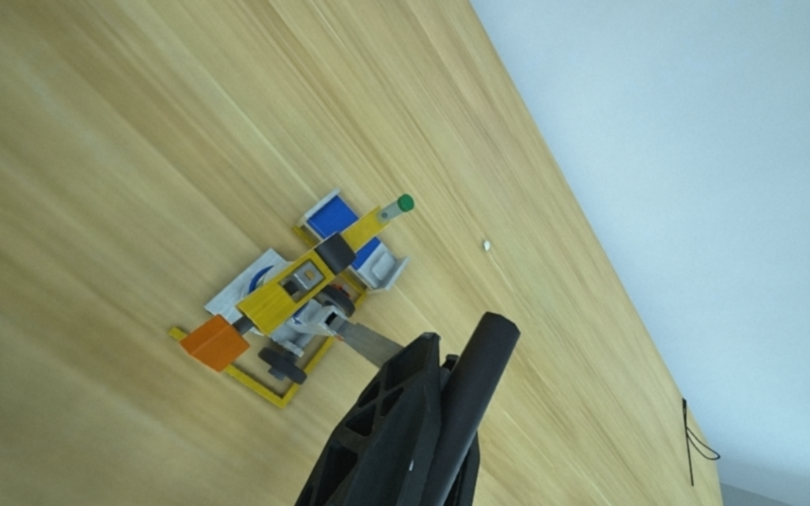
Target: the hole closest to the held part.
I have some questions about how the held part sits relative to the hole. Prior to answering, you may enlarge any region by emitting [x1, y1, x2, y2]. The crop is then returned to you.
[290, 270, 390, 370]
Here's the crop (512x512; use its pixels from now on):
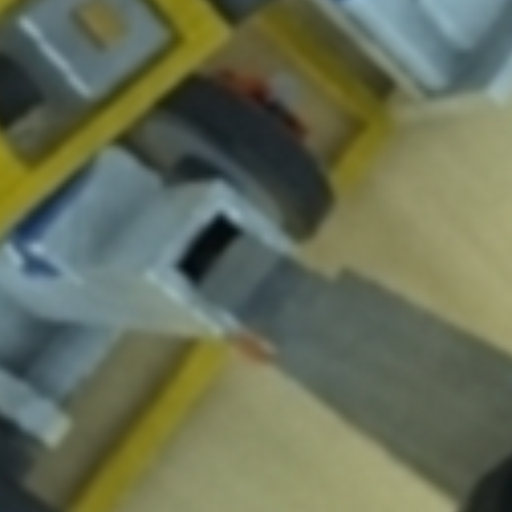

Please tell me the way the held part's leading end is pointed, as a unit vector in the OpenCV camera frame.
[-0.60, -0.01, 0.80]

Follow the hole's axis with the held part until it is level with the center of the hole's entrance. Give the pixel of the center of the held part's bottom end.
(202,274)

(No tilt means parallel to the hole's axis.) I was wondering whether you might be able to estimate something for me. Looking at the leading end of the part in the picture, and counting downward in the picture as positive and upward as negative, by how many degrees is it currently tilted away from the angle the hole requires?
-13°

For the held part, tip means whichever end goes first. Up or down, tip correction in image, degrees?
Down 13°

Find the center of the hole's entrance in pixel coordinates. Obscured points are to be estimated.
(225,259)

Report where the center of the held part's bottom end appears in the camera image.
(234,275)

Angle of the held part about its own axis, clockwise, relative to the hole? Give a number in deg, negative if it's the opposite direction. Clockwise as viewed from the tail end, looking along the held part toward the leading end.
0

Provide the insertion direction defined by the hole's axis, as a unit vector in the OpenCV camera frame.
[-0.59, 0.21, 0.78]

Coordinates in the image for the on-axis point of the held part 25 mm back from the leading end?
(321,331)

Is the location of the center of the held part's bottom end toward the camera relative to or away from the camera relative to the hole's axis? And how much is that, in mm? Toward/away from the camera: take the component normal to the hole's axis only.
3.0 mm toward

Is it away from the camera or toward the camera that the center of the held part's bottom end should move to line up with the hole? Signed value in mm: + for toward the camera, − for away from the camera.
-3.0
